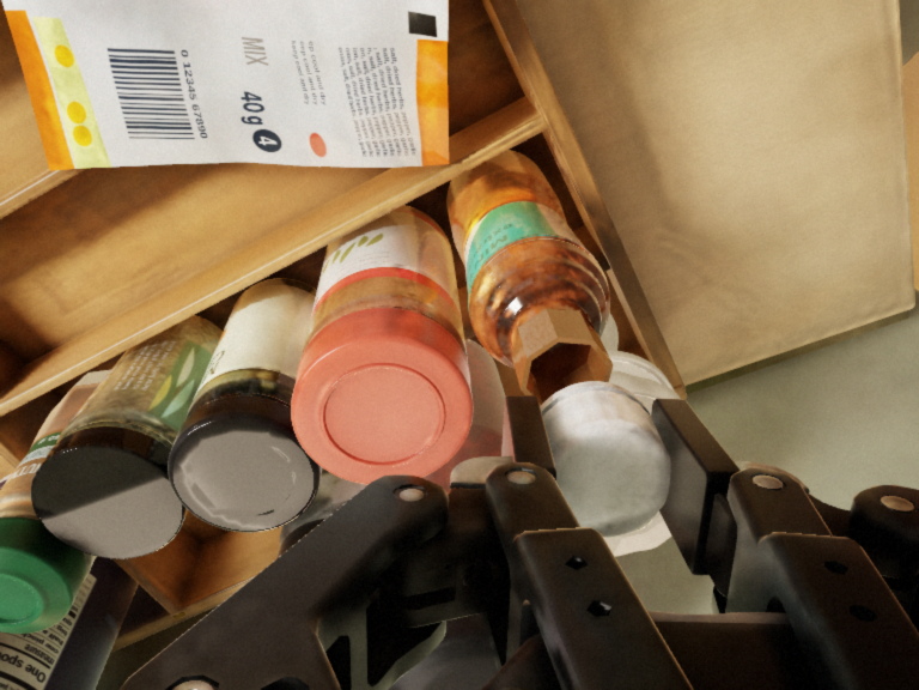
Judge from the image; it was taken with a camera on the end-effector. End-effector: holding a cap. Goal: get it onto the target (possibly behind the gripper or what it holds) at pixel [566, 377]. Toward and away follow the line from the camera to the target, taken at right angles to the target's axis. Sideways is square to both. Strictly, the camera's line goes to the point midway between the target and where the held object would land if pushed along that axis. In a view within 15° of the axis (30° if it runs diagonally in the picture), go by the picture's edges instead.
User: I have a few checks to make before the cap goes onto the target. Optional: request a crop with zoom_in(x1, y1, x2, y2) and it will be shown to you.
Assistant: zoom_in(450, 310, 700, 560)
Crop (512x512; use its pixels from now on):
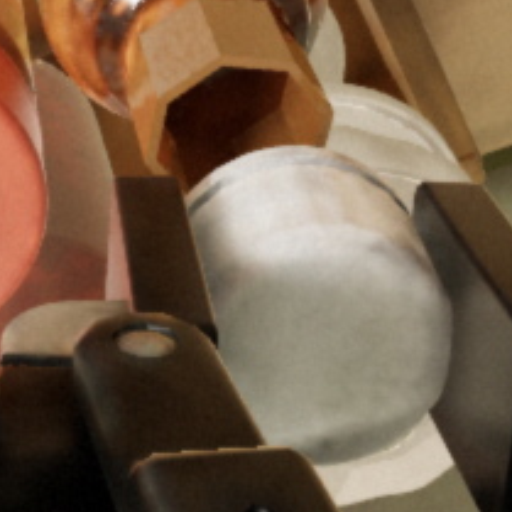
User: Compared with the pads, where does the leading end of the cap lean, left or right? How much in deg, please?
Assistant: right, 0.4 deg
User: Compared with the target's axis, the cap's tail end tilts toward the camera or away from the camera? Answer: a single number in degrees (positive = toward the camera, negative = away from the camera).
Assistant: +11.8
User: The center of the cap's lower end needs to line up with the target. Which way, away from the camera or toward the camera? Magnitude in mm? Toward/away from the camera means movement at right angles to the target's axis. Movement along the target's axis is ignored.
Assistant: toward, 4 mm
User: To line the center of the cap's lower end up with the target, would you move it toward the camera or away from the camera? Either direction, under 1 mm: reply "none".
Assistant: toward
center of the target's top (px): (239, 137)
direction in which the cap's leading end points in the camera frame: [0.00, -0.31, 0.95]
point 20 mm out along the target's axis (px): (273, 229)
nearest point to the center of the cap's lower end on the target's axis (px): (279, 243)
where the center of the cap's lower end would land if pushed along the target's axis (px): (247, 159)
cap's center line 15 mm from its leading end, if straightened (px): (319, 352)
